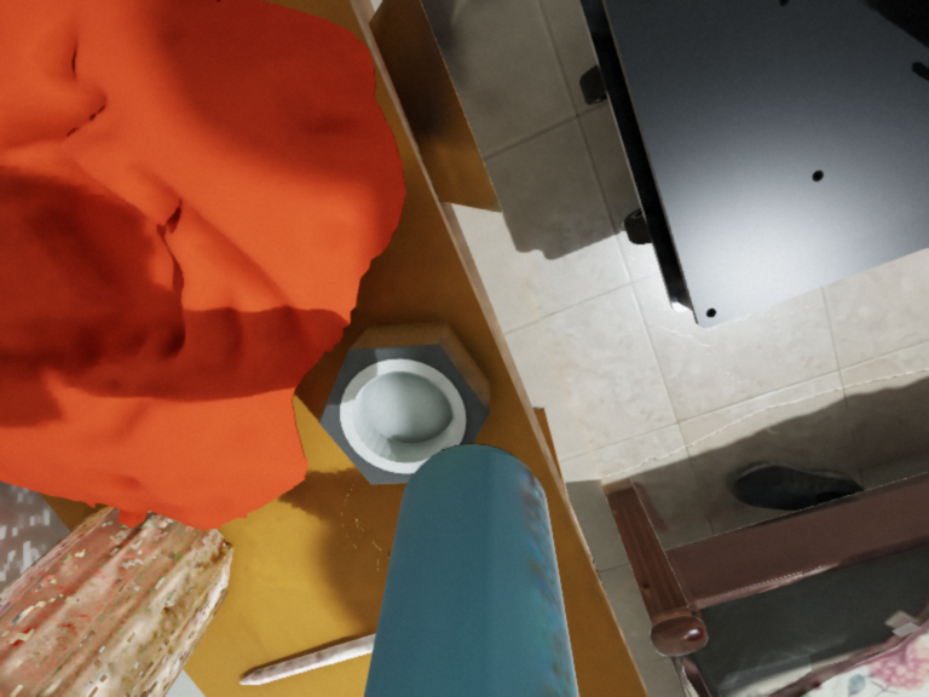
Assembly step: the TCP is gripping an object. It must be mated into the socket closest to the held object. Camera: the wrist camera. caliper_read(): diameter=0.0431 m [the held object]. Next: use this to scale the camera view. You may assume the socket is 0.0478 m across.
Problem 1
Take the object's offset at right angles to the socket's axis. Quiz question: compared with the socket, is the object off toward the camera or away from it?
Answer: Toward it

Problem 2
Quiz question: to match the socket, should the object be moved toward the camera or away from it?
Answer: Away from it

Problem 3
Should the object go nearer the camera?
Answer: No

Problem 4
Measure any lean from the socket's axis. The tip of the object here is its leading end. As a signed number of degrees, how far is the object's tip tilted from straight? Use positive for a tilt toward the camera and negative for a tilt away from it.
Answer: +6°

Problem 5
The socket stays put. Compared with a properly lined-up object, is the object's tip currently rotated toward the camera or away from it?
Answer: The tip is rotated 6° toward the camera.

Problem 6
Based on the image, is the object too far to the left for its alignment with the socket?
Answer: No

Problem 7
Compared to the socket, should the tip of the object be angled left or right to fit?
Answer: Right.
